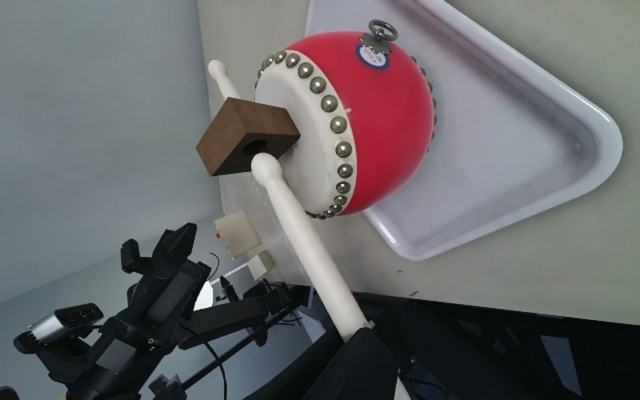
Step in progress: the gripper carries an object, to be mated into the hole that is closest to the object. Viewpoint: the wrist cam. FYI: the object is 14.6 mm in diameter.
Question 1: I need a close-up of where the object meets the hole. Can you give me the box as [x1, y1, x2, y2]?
[190, 90, 340, 240]
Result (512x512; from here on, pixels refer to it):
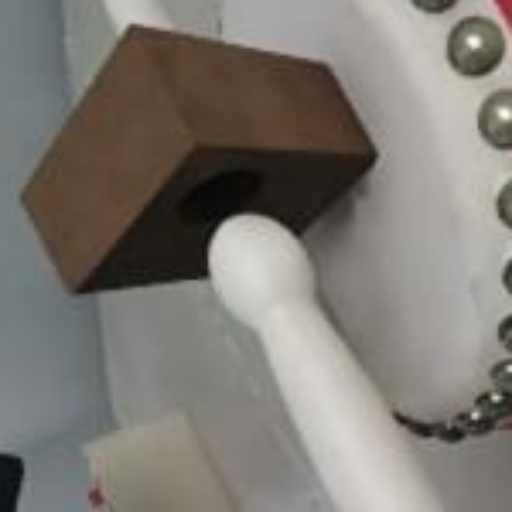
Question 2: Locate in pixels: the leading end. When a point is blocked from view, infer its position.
[232, 220]
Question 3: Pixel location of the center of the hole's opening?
[220, 197]
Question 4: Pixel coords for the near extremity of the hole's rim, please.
[210, 177]
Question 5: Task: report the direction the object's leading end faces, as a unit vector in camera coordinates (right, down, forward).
[-0.49, -0.86, 0.11]
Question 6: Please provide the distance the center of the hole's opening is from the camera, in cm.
12.9 cm
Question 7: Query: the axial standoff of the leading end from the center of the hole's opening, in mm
6.5 mm
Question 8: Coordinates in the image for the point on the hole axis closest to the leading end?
[239, 231]
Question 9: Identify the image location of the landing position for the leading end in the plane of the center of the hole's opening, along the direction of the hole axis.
[213, 185]
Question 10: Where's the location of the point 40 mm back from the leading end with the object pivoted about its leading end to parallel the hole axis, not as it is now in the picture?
[355, 448]
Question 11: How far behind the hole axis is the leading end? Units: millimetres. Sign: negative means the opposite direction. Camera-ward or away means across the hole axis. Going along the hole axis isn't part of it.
-5.0
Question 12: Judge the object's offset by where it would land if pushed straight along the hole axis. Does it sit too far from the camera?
No.
